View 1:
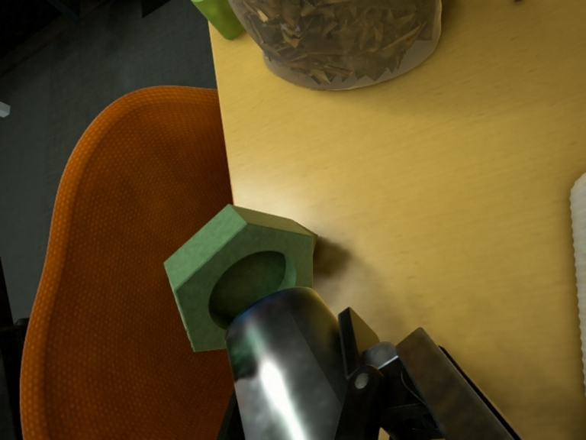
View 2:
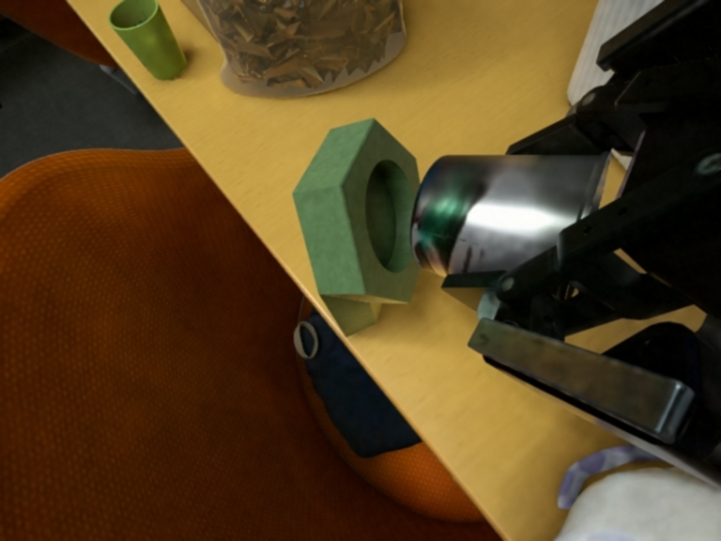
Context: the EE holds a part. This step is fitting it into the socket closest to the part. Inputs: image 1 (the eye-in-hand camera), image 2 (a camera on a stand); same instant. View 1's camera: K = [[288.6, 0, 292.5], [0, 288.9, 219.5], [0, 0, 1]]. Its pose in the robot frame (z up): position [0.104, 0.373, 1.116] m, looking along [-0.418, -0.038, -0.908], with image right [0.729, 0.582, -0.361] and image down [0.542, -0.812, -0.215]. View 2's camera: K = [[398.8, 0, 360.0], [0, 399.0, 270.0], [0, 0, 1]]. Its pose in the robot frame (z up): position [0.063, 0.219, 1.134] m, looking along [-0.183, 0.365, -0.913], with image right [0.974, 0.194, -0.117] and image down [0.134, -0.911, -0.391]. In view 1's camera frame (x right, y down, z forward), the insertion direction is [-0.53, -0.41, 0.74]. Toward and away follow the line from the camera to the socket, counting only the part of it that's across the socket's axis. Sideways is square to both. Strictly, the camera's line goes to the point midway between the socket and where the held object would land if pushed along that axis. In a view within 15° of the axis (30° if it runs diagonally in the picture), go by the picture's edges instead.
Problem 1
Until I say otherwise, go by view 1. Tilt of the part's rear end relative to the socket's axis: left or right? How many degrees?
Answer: 10° left

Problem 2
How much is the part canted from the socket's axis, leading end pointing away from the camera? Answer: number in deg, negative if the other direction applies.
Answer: -13

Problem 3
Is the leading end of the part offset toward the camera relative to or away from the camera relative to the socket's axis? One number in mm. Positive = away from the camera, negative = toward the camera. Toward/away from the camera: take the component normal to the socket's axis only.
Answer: 0.1

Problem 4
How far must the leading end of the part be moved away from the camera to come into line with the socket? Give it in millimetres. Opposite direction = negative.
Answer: -0.1

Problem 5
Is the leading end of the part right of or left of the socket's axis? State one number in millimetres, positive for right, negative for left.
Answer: -0.3
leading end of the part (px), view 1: (272, 316)
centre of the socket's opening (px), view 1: (255, 292)
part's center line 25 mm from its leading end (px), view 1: (293, 361)
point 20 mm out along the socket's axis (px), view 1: (272, 314)
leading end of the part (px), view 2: (434, 212)
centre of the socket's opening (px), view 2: (394, 216)
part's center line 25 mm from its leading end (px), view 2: (486, 223)
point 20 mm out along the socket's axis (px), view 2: (432, 212)
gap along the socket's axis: 21.3 mm
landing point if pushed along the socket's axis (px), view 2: (394, 217)
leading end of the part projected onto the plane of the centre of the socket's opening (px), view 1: (255, 292)
